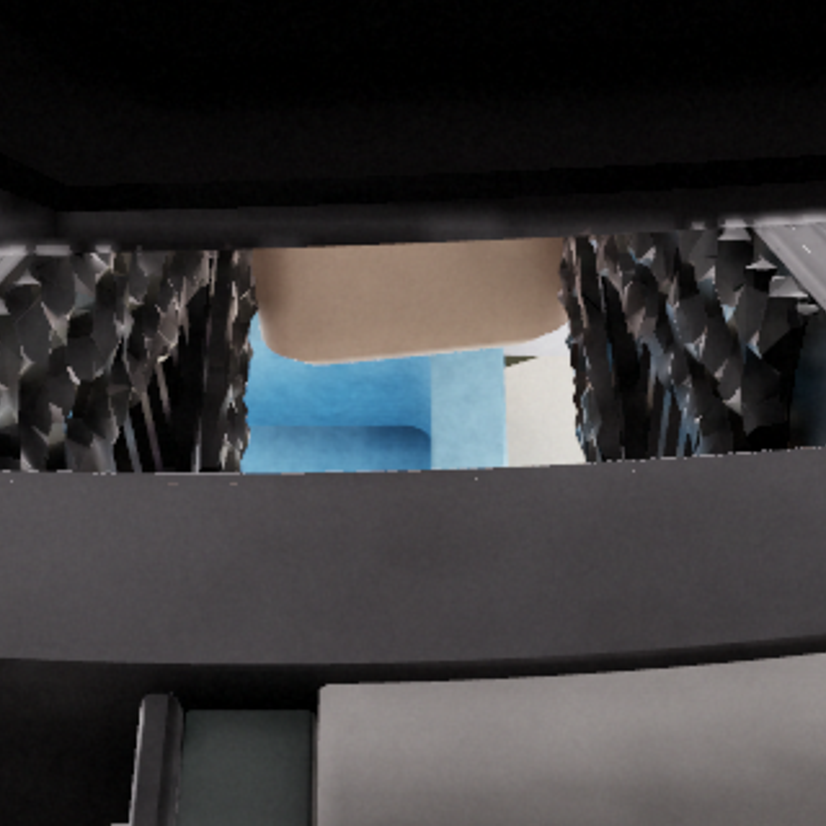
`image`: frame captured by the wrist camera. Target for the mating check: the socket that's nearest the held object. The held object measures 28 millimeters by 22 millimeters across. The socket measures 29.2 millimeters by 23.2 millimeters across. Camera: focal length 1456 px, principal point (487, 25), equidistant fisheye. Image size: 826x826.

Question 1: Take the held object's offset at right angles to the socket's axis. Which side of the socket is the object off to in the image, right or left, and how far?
Right, 13.2 mm
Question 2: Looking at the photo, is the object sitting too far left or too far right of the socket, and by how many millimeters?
Too far right, 13.2 mm
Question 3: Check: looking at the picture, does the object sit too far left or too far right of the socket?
Too far right
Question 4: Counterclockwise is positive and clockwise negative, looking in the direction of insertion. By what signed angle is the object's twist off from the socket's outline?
+7°
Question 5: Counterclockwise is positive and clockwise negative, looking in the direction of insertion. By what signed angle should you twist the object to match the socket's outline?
-7°
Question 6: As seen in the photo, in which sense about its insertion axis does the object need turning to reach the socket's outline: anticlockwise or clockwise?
clockwise
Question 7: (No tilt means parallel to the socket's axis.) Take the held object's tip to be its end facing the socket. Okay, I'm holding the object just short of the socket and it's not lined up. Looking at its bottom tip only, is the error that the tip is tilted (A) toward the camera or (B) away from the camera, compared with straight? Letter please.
A
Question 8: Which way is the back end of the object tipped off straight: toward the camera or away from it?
The back end is tipped away from the camera.
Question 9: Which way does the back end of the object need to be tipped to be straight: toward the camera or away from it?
The back end needs to be tipped toward the camera.
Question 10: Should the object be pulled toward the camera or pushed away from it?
pushed
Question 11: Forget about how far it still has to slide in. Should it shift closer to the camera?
No
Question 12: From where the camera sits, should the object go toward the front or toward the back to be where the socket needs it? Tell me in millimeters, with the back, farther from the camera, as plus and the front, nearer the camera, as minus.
+3.5 mm
